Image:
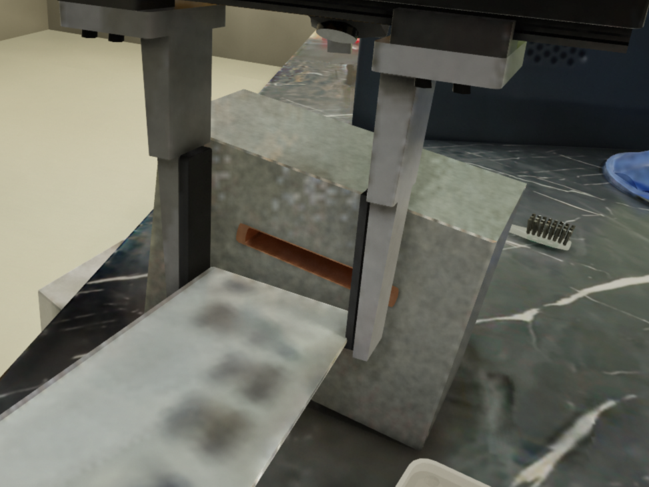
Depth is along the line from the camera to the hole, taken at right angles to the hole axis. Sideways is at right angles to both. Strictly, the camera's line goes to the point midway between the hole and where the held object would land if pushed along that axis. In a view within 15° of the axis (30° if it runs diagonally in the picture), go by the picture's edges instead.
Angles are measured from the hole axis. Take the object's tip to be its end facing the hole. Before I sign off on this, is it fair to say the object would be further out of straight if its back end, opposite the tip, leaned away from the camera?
No
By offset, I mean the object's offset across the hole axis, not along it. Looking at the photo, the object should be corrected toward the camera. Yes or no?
No
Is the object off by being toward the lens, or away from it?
Toward the lens, 4 mm.
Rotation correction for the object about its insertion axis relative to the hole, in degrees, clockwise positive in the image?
+3
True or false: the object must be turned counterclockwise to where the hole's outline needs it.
False
